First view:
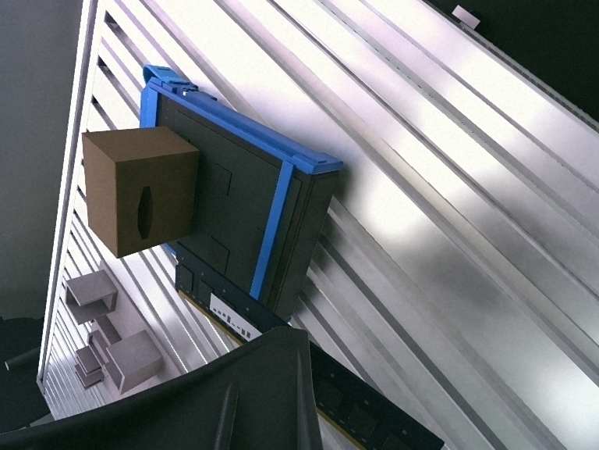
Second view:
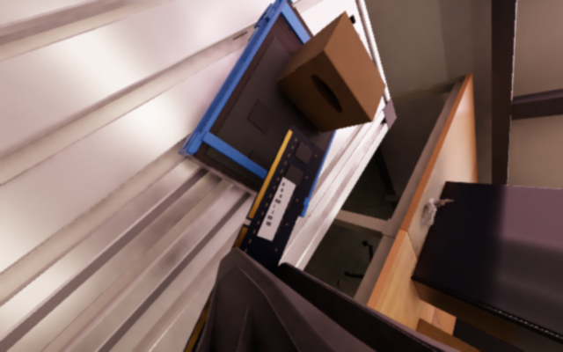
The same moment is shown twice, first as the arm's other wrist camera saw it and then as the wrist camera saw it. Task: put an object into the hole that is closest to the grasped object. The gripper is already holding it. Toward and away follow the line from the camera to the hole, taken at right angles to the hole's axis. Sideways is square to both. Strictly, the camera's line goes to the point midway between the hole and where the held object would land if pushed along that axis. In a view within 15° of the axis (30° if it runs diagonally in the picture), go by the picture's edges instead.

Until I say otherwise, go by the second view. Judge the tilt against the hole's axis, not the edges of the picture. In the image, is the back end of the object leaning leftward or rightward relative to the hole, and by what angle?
Rightward, 2°

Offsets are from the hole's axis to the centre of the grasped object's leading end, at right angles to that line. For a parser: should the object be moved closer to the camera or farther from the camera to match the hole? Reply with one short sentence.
It should be moved farther from the camera.

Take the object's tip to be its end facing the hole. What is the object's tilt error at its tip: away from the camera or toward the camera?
The tip is off by 5° toward the camera.

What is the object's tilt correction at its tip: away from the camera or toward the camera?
The tip needs 5° away from the camera.
